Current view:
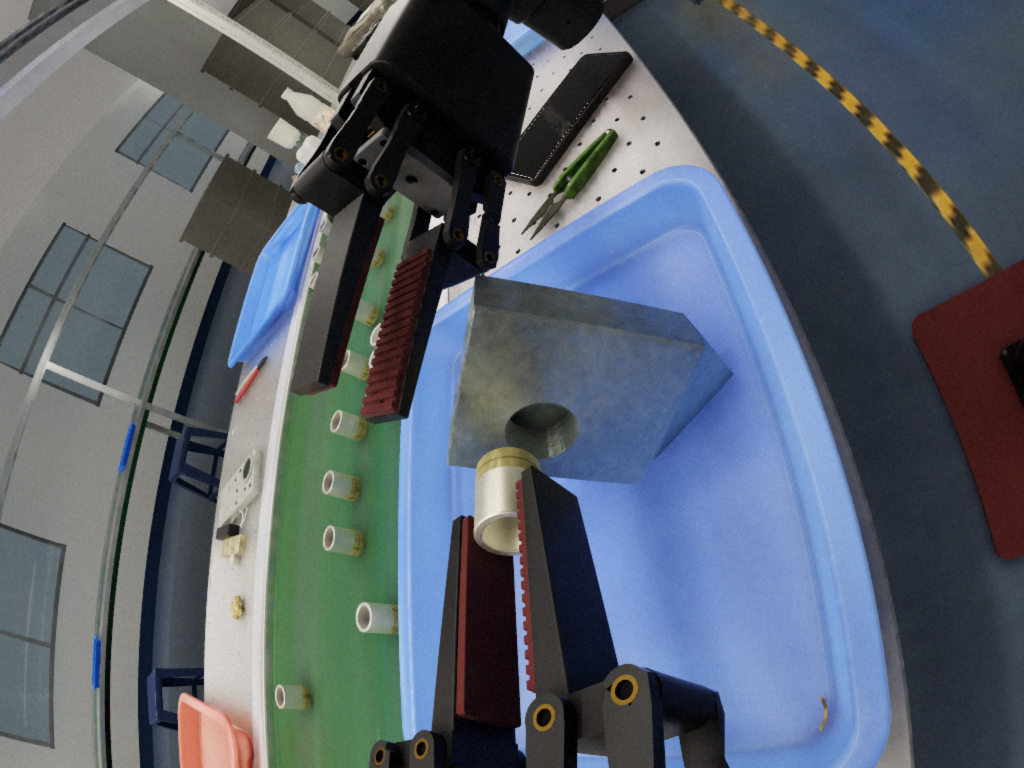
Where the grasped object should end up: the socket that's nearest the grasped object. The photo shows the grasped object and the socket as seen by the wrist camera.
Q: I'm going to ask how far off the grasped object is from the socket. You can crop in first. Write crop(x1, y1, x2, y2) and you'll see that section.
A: crop(370, 400, 630, 660)
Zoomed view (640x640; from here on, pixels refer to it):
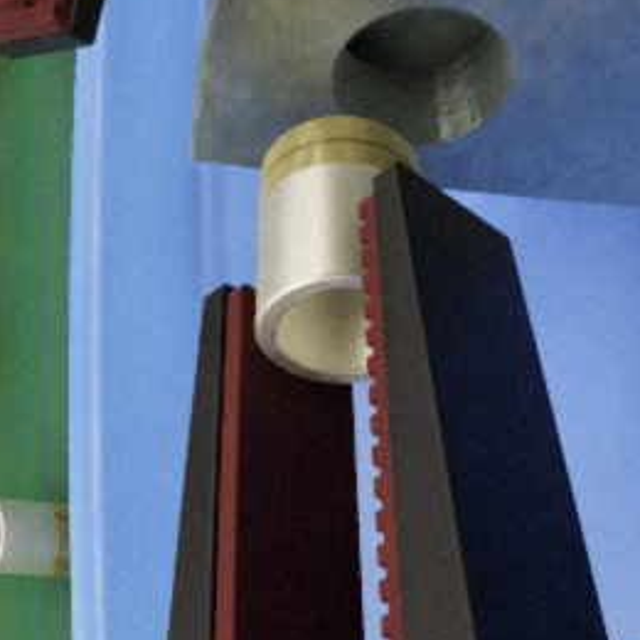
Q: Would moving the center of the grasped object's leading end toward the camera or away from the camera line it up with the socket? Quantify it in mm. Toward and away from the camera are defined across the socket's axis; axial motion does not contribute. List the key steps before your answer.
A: Leading end at [340, 174], socket at [422, 79]
Gap along the axis ≈ 13.3 mm
Pushed straight in, it lands at [337, 113]
Its miss has a component of 26.1 px away from the camera
Scale that way ≈ 4.84 px/mm
Offset = 26.1 / 4.84 = 5.4 mm
=> toward, 5.4 mm
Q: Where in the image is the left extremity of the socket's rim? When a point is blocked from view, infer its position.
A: [331, 87]
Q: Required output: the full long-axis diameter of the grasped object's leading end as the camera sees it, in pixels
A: 158 px
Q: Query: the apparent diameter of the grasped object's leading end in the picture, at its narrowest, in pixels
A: 112 px
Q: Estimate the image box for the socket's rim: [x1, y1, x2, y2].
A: [331, 6, 513, 145]
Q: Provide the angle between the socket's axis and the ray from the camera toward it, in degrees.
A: 41 degrees
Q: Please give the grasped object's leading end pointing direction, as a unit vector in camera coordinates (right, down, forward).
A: [-0.03, -0.56, 0.83]
